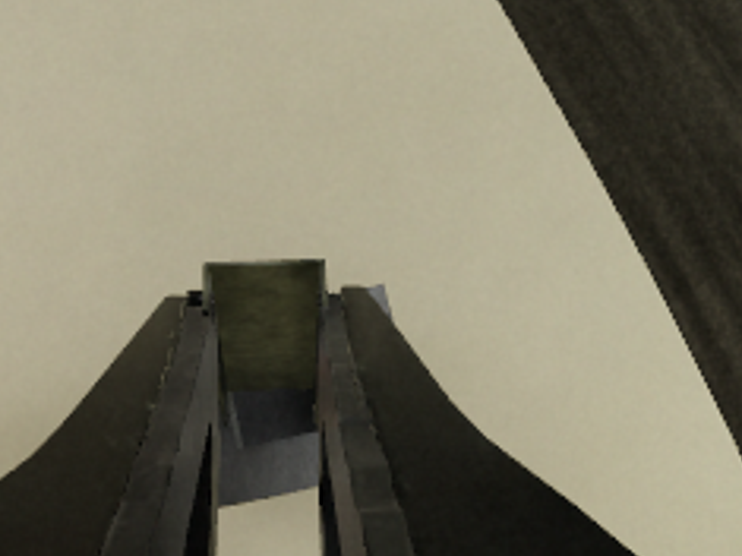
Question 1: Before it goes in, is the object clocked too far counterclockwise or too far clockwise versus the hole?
clockwise
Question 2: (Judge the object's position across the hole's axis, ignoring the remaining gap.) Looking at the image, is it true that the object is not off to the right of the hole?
Yes
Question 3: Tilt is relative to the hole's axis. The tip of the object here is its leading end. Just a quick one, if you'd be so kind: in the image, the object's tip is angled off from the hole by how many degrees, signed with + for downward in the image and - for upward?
+18°
